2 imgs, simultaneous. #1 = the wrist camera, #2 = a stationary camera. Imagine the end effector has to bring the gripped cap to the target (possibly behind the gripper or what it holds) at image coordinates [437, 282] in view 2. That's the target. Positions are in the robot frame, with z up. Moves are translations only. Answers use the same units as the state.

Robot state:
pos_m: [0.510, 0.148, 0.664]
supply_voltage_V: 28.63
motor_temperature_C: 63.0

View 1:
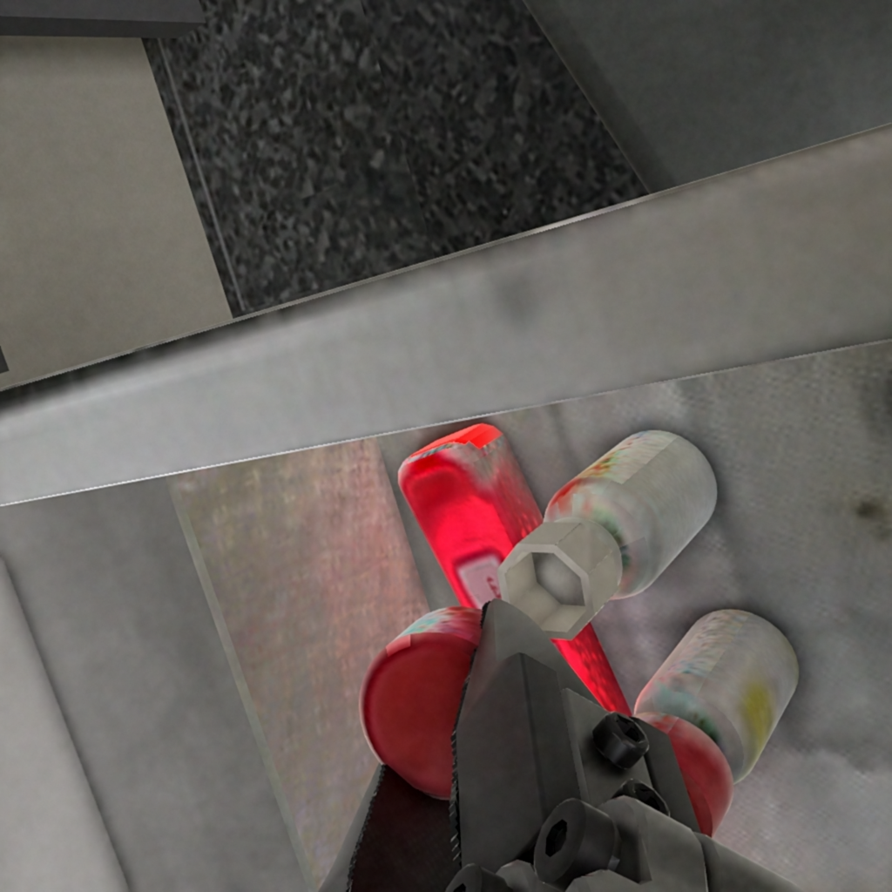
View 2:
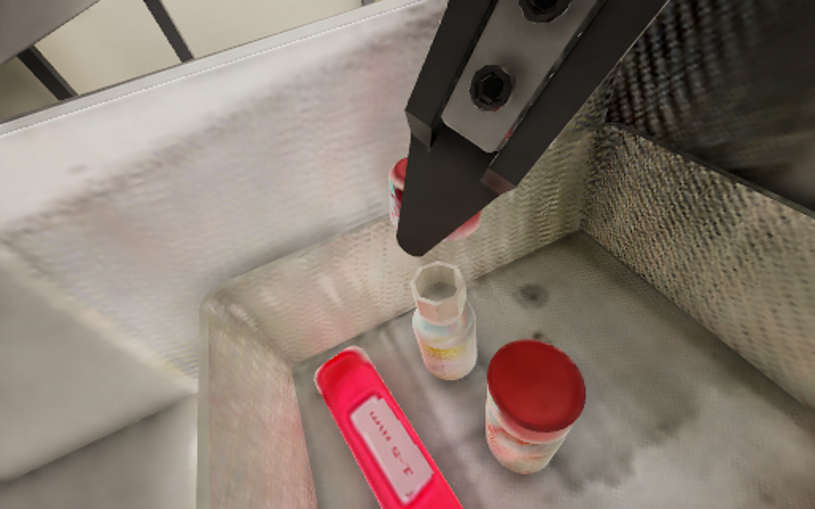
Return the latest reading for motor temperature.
63.0 C
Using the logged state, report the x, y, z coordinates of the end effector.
[0.510, 0.148, 0.664]
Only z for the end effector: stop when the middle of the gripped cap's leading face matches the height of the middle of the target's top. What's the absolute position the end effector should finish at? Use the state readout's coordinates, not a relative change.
[0.510, 0.148, 0.636]
